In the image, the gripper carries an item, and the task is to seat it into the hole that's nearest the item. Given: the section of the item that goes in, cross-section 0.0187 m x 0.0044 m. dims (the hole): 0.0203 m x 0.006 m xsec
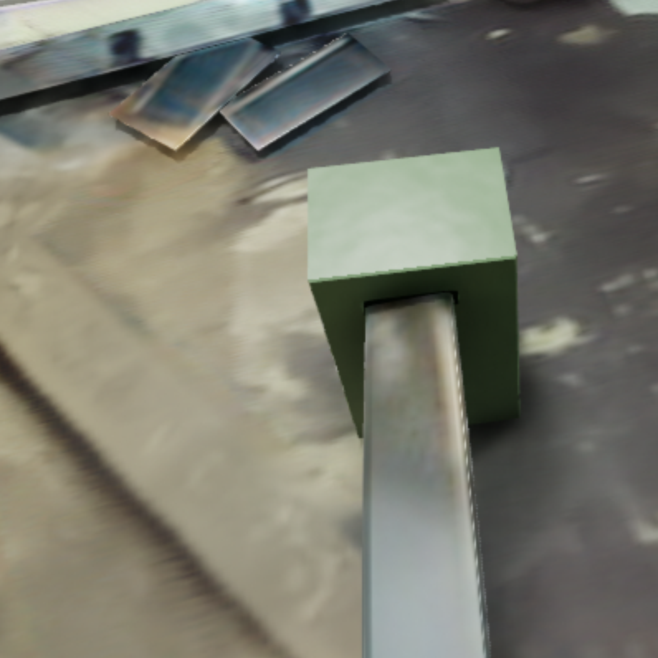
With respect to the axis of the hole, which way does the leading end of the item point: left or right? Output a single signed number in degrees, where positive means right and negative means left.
1
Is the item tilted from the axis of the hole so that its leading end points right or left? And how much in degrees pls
right, 1°
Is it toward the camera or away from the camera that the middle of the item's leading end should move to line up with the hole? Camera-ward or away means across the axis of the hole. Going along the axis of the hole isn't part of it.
away
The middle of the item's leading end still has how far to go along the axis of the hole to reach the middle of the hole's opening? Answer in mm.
2 mm
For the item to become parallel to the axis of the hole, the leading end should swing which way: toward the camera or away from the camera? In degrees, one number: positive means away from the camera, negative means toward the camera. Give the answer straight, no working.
-6
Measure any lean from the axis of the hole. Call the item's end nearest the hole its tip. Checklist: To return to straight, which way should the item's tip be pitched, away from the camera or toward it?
The tip should be pitched 6° toward the camera.
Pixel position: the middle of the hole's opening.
(410, 303)
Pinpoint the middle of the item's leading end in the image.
(409, 305)
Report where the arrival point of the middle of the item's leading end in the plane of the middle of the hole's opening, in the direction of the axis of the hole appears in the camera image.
(409, 298)
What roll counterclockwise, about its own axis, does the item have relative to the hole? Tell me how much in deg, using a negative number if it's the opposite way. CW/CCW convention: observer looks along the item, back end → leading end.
7
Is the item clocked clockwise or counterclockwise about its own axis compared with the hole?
counterclockwise
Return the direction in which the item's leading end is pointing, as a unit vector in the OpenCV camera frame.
[-0.10, -0.69, 0.72]
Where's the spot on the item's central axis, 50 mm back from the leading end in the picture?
(420, 542)
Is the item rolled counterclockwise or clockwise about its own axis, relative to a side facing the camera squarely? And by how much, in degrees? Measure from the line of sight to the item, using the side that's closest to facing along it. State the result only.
counterclockwise, 11°
